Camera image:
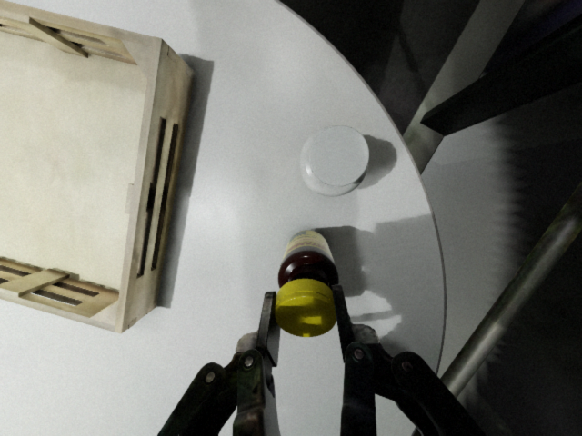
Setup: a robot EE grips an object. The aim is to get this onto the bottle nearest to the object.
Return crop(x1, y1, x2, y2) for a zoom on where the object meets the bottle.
crop(250, 240, 350, 340)
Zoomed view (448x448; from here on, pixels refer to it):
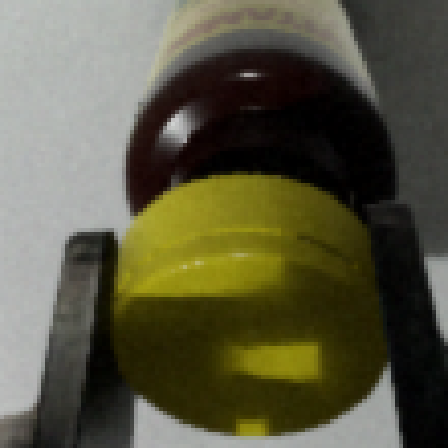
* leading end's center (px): (248,270)
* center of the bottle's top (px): (260,237)
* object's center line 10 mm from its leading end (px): (248,326)
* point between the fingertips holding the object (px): (246,253)
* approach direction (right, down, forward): [0.07, -0.15, 0.99]
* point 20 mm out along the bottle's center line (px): (262,309)
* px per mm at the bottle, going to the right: 6.2
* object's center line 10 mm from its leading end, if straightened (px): (248,307)
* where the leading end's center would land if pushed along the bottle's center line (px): (248,239)
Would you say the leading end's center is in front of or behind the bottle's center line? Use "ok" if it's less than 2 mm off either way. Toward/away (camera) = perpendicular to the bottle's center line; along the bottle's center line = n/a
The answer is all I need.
ok
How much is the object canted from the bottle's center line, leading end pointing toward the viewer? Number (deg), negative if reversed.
+19
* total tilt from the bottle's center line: 19 degrees
